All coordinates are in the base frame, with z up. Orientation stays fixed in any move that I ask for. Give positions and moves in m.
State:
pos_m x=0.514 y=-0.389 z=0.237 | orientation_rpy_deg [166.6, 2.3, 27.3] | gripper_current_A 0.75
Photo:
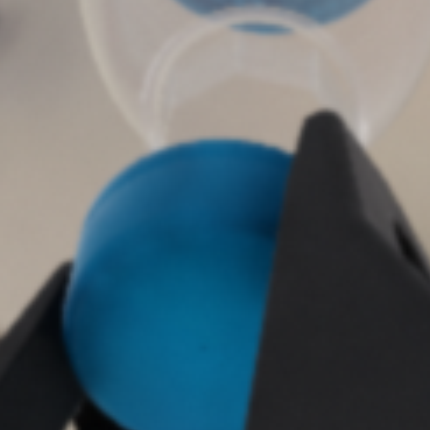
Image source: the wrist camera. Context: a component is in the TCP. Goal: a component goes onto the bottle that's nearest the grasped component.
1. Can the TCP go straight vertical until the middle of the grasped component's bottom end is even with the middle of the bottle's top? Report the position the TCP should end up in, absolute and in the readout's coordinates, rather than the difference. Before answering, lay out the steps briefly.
Now at x=0.514 y=-0.389 z=0.237
Move by x=0.000 y=0.000 z=-0.019
x: 0.514 + 0.000 = 0.514
y: -0.389 + 0.000 = -0.389
z: 0.237 - 0.019 = 0.218
Final answer: x=0.514 y=-0.389 z=0.218
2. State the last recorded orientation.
[166.6, 2.3, 27.3]
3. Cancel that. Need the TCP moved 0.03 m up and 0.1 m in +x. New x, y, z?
x=0.614 y=-0.389 z=0.267
